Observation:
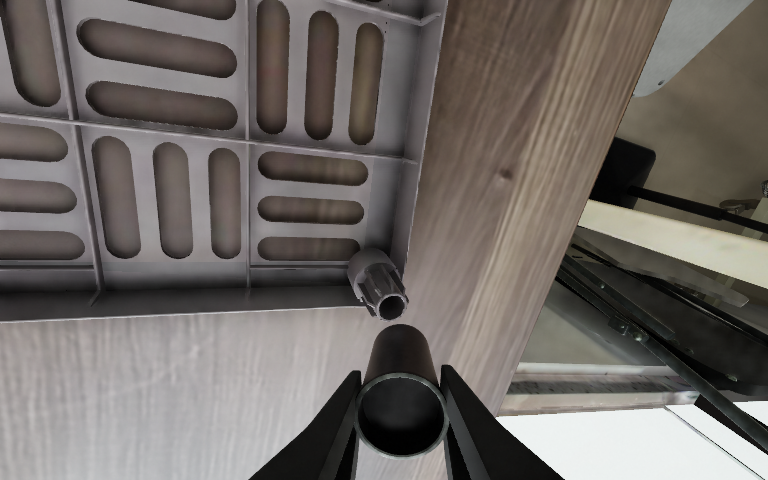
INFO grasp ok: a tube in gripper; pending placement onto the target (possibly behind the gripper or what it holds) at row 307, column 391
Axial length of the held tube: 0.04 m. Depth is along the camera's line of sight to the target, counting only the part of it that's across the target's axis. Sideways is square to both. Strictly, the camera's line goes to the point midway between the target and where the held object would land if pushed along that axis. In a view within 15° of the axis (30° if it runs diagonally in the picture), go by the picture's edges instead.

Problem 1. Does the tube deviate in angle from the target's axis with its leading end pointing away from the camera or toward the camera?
away
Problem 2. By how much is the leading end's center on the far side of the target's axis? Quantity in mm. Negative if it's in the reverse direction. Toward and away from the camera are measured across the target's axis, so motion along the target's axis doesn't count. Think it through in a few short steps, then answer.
Leading end at (400, 348), target at (391, 307)
Gap along the axis ≈ 11.4 mm
Pushed straight on, it lands at (391, 332)
Its miss has a component of 21.1 px away from the camera
Scale that way ≈ 1.85 px/mm
Offset = 21.1 / 1.85 = 11.4 mm
So: 11.4
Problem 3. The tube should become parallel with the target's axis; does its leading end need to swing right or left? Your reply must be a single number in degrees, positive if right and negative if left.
-13
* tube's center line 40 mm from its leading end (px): (400, 417)
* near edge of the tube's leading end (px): (389, 324)
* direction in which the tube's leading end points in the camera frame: [0.05, -0.16, 0.99]
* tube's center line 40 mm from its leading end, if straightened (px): (447, 434)
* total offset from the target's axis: 12.5 mm
